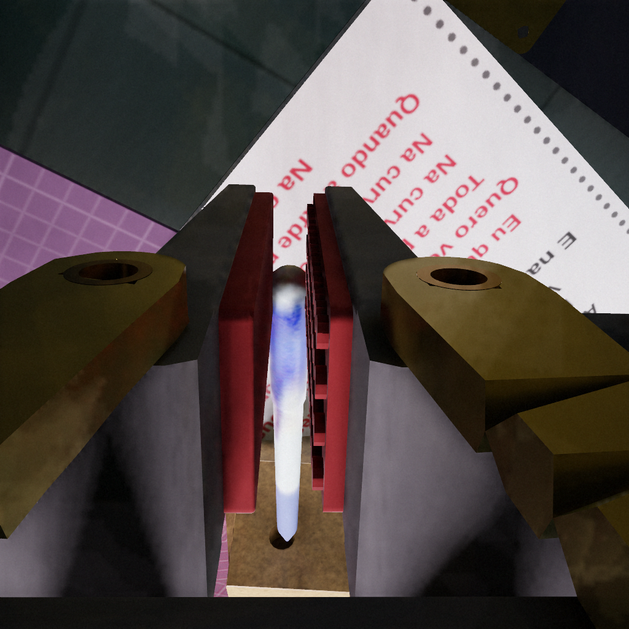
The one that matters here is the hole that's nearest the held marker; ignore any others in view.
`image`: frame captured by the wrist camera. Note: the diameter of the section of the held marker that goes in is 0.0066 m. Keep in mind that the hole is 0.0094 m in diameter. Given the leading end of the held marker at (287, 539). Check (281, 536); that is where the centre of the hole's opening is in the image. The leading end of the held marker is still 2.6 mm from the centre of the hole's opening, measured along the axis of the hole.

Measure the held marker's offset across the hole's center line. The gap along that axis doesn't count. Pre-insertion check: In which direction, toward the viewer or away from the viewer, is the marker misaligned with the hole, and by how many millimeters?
Toward the viewer, 2 mm
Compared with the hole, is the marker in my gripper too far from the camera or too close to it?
It's too close to the camera.
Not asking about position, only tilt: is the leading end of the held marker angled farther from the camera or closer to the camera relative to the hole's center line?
Farther
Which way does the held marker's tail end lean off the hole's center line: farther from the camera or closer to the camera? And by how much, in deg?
Closer, 3°
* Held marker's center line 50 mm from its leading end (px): (287, 489)
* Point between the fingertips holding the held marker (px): (289, 257)
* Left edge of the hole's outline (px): (268, 536)
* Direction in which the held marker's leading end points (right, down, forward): [-0.04, 0.58, 0.81]
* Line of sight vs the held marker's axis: 16°
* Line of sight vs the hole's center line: 19°
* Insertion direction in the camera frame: [-0.04, 0.62, 0.78]
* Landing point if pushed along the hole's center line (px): (287, 541)
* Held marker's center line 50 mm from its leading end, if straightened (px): (287, 481)
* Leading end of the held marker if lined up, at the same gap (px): (281, 534)
